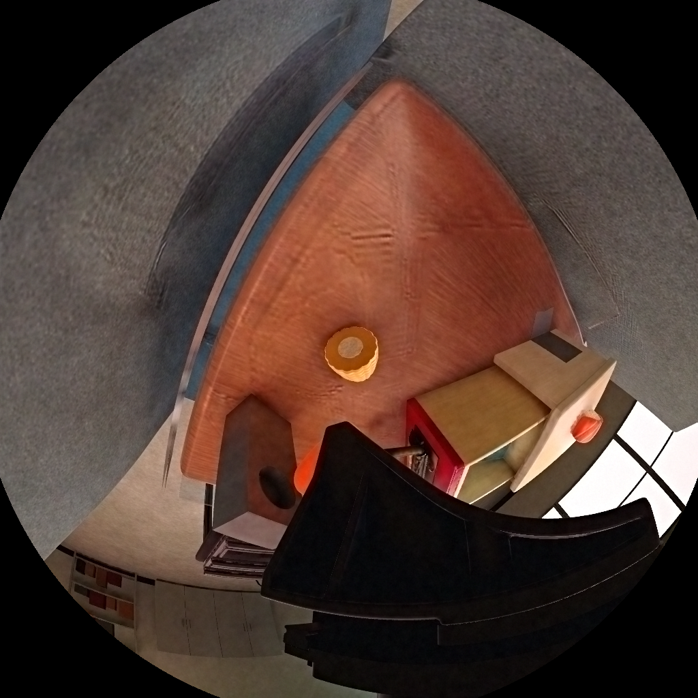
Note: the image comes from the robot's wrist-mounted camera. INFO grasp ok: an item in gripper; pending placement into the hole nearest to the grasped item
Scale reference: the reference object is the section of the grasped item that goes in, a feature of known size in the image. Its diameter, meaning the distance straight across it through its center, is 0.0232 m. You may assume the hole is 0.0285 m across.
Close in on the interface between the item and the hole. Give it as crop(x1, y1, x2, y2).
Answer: crop(220, 450, 340, 570)
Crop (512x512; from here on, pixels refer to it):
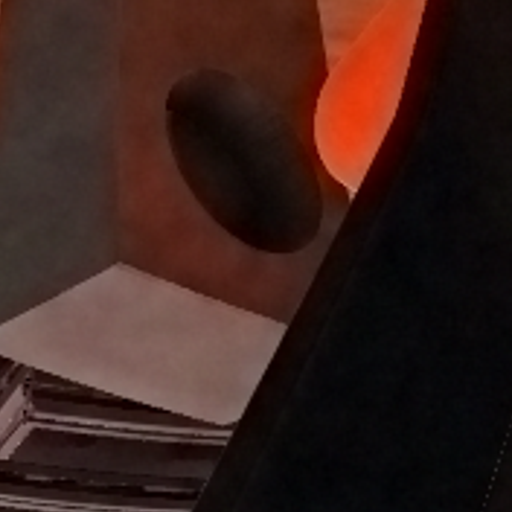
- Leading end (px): (331,158)
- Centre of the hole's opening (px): (246,159)
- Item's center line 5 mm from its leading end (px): (360,143)
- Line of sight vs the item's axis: 58°
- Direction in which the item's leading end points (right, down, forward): [-0.81, 0.58, 0.09]
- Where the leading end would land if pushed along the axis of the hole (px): (269,195)
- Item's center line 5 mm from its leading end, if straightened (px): (359,141)
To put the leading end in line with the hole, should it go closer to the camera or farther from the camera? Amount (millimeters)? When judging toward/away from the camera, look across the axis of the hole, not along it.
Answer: 0 mm
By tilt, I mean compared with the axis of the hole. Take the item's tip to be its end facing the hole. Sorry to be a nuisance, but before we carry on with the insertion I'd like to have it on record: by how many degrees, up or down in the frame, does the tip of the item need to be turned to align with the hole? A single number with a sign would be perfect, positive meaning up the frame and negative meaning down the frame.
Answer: -3°
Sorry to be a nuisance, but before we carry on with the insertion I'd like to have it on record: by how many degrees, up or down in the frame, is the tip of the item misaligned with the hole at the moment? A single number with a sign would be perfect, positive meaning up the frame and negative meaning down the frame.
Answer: +3°
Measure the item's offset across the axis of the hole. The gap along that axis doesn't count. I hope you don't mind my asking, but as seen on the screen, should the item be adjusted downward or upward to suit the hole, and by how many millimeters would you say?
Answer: Upward, 6 mm
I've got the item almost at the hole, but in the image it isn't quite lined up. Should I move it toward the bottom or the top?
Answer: top
